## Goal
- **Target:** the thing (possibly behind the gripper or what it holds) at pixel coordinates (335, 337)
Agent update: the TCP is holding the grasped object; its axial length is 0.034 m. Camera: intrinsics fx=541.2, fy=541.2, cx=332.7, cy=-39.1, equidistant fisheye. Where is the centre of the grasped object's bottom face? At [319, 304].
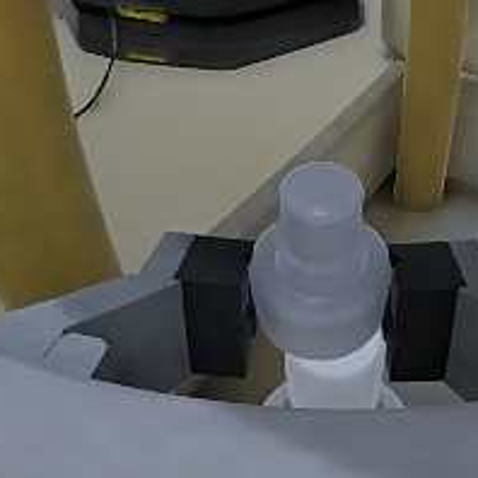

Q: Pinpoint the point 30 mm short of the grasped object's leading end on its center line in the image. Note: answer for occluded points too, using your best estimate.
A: [321, 206]
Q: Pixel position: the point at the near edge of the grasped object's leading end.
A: [319, 361]
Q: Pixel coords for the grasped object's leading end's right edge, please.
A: [383, 303]
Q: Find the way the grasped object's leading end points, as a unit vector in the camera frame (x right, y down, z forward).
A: [-0.02, 0.89, 0.46]
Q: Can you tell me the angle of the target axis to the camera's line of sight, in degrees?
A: 31 degrees
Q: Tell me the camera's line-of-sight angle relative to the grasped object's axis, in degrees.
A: 26 degrees
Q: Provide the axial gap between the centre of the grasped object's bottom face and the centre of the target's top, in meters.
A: 0.004 m
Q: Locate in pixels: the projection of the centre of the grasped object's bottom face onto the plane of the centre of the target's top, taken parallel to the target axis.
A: [320, 315]
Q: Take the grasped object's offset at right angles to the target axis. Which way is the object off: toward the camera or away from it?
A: Away from the camera, 5 mm.
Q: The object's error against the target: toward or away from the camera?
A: Away
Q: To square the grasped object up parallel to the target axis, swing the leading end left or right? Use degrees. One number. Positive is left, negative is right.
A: -1
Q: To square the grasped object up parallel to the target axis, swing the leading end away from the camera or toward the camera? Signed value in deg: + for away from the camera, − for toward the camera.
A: -8
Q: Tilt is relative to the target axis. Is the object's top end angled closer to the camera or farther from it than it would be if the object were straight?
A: It's angled closer to the camera.
